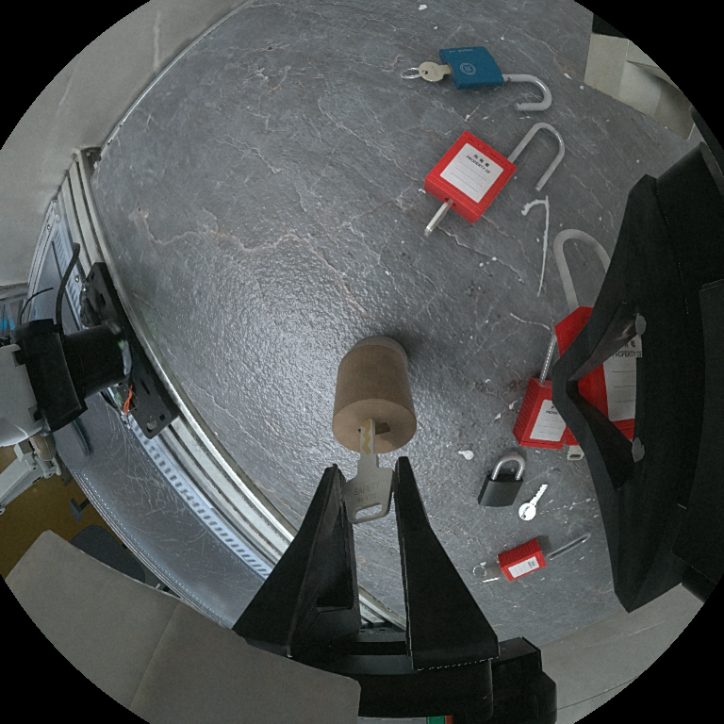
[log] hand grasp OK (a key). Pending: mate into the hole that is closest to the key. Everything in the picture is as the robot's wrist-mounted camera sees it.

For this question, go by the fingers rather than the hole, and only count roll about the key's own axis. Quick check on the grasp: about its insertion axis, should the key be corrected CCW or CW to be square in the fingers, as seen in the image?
CW
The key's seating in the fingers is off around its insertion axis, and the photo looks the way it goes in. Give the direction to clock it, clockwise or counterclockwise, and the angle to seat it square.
clockwise, 17°
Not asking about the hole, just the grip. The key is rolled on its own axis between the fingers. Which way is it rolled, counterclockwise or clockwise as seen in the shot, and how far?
Counterclockwise, 17°
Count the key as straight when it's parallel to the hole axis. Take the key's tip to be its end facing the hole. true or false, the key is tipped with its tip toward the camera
false
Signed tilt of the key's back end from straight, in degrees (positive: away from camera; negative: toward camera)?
-3°
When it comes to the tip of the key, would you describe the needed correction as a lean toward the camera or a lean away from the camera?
Toward
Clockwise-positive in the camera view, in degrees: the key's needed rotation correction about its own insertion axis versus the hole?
11°
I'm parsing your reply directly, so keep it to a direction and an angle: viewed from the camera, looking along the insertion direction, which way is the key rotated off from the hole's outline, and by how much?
counterclockwise 11°
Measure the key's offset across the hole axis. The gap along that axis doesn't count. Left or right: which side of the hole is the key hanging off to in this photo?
left
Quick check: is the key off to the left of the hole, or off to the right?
It's off to the left.
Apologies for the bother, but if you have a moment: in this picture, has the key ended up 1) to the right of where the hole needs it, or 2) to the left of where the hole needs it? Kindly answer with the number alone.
2
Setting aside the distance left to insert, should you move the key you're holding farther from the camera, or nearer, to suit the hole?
Farther
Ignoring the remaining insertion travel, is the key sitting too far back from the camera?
No.
